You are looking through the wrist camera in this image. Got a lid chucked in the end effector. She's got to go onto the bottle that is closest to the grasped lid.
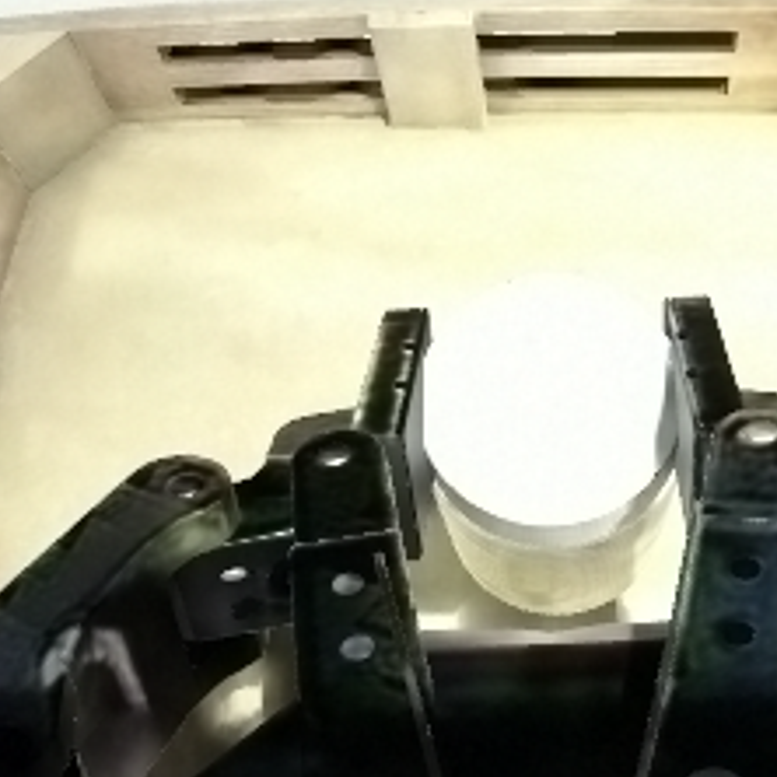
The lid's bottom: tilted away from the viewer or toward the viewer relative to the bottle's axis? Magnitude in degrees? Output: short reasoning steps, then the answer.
Bottom at (551, 422)
10 mm back along its center line: (549, 397)
If it were straight, that would be at (549, 396)
The difference has a component of 1.2 px toward the viewer
At about 6.26 px/mm, that's 1.2 / 6.26 = 0.2 mm
Its tail end leans asin(0.2 / 10) = 1° that way, so its bottom points away from the viewer
Final answer: Away, 1°
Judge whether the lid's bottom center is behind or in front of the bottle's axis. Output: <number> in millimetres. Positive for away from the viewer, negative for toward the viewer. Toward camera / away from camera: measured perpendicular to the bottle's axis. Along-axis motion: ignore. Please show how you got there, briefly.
Bottom at (551, 422), bottle at (547, 355)
Gap along the axis ≈ 19.1 mm
Pushed straight on, it lands at (555, 464)
Its miss has a component of 109.4 px toward the viewer
Scale that way ≈ 5.26 px/mm
Offset = 109.4 / 5.26 = 20.8 mm
Final answer: -20.8
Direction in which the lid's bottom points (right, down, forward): [0.08, 0.52, 0.85]
